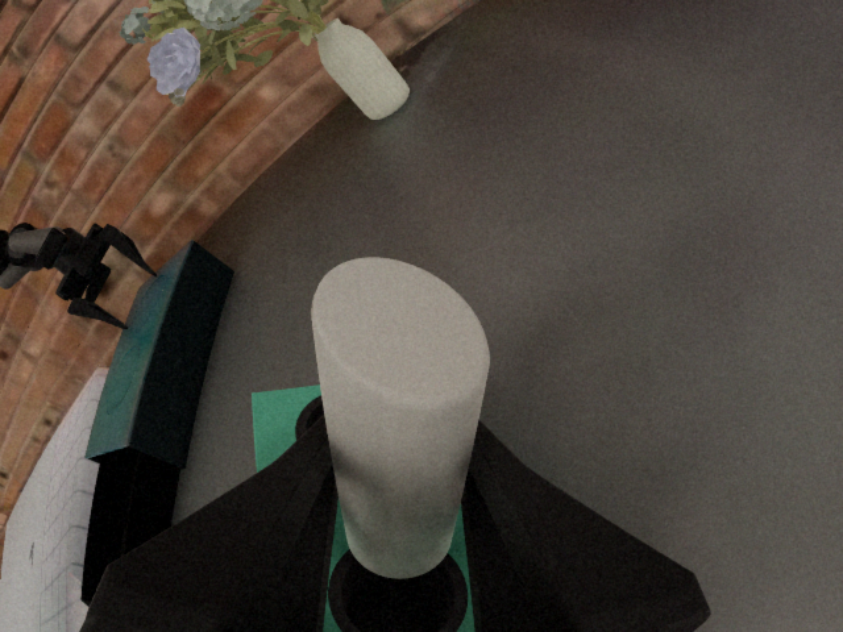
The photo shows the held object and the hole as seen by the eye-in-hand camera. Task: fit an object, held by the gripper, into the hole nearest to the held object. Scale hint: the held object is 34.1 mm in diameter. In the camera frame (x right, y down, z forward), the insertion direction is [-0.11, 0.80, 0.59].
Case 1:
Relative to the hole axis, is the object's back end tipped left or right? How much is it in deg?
left, 4°
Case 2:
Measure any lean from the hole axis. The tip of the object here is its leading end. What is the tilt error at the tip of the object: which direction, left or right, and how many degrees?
Right, 4°
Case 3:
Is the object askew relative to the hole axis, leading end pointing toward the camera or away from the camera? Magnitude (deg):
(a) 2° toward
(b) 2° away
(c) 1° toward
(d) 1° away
a
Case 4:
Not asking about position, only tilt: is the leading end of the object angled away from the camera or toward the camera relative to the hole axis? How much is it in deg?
toward, 2°
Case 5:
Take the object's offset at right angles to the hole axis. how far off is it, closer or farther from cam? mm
farther, 20 mm
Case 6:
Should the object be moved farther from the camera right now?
No
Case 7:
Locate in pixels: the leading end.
(399, 533)
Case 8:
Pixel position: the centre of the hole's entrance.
(398, 593)
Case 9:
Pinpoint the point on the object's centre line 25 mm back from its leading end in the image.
(400, 493)
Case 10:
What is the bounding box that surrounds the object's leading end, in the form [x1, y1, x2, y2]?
[346, 491, 451, 580]
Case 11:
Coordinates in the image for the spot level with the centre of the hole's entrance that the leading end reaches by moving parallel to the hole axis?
(398, 537)
